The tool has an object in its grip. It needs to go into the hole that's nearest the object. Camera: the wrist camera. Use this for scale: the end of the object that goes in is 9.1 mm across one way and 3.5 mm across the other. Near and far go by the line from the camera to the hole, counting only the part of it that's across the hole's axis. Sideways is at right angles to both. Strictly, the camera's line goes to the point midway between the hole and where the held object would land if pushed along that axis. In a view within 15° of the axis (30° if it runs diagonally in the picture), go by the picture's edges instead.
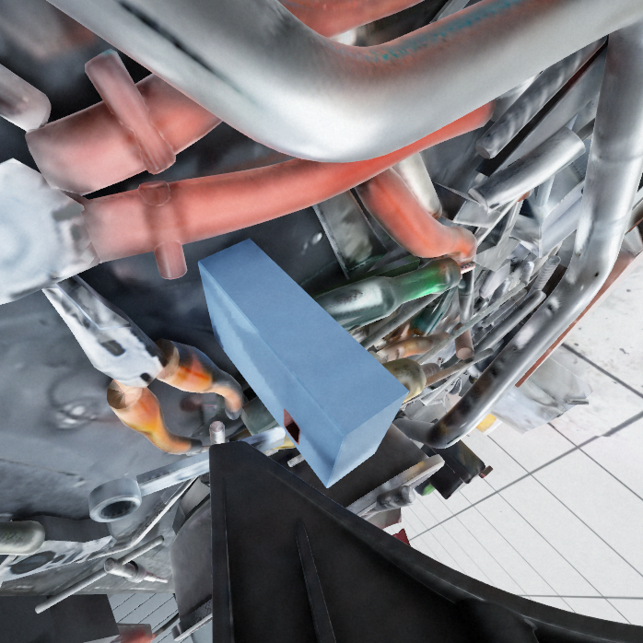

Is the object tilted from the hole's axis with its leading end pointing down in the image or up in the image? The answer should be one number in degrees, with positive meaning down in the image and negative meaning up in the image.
+12.6
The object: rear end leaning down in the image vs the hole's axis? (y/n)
no
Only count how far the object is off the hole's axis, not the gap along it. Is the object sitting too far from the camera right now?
No
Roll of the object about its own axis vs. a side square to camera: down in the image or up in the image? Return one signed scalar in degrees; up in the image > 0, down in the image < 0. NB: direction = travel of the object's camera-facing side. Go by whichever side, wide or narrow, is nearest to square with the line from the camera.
+27.6
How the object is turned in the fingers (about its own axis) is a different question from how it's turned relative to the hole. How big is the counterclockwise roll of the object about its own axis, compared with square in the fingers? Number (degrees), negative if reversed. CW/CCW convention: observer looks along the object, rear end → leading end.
+0.7
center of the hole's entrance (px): (291, 427)
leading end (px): (282, 435)
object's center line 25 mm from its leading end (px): (216, 458)
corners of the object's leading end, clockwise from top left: (281, 424), (285, 432), (283, 445), (279, 438)
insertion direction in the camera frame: [0.83, -0.46, 0.32]
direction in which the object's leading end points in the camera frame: [0.91, -0.24, 0.33]
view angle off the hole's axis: 74.8 degrees
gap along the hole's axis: 6.7 mm
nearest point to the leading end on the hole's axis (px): (277, 436)
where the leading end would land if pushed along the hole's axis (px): (297, 425)
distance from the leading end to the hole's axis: 7.9 mm
